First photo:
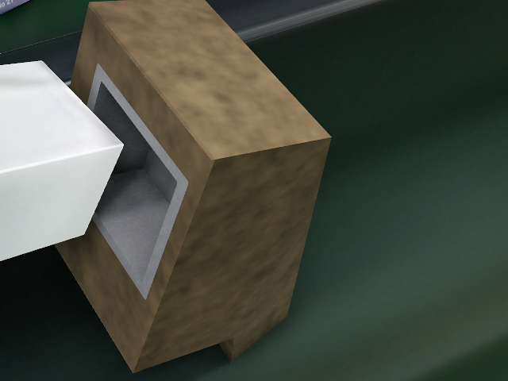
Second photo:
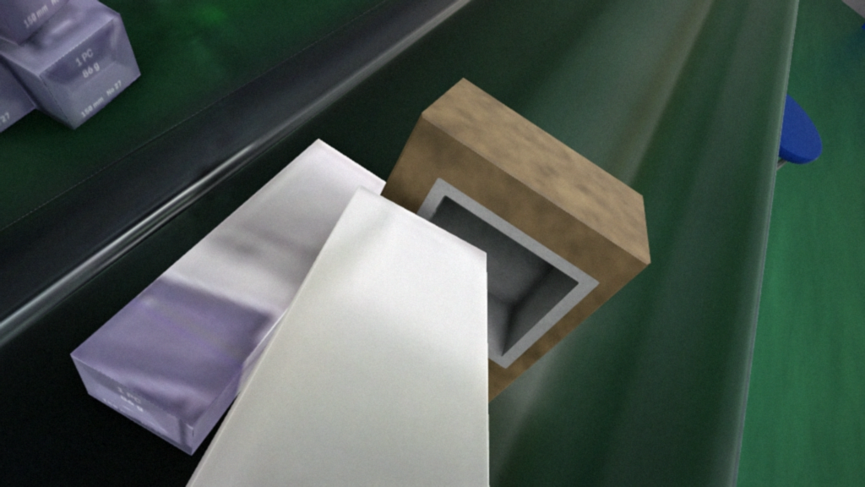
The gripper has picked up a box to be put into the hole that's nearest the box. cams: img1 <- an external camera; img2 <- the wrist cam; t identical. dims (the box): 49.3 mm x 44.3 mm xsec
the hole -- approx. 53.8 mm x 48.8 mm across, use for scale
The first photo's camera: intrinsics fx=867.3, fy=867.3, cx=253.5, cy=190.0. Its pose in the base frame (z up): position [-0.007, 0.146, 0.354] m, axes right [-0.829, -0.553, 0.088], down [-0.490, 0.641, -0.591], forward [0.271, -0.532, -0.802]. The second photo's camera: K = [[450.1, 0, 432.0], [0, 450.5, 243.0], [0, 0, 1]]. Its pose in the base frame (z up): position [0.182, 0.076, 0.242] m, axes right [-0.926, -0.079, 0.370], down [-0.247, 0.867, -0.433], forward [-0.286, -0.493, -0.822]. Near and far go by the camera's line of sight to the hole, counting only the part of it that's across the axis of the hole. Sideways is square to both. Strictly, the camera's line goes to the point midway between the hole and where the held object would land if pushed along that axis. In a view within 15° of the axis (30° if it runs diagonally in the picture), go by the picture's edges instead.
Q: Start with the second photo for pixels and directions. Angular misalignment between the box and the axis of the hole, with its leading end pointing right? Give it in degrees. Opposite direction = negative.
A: -12
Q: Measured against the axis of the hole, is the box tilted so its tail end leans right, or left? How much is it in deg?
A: 12° right
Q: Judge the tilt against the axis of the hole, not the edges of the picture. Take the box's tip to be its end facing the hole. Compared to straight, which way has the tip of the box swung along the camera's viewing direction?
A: Away from the camera
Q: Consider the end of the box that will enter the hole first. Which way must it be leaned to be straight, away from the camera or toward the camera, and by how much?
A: Toward the camera, 7°
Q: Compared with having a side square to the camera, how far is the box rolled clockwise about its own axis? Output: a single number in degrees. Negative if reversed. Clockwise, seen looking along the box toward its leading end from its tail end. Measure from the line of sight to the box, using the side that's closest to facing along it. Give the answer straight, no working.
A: 13
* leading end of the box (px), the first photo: [62, 148]
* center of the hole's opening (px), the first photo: [121, 182]
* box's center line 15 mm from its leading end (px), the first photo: [29, 155]
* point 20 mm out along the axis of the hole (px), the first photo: [70, 192]
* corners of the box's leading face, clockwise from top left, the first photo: [41, 59], [124, 144], [83, 235], [8, 151]
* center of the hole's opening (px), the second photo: [475, 283]
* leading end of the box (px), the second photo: [395, 265]
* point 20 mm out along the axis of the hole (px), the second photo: [461, 318]
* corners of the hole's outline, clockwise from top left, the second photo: [444, 194], [579, 282], [501, 357], [388, 283]
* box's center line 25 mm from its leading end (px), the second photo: [382, 310]
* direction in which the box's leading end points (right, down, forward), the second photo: [0.10, -0.52, 0.85]
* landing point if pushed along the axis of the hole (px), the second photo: [404, 253]
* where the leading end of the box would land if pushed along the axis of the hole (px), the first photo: [82, 145]
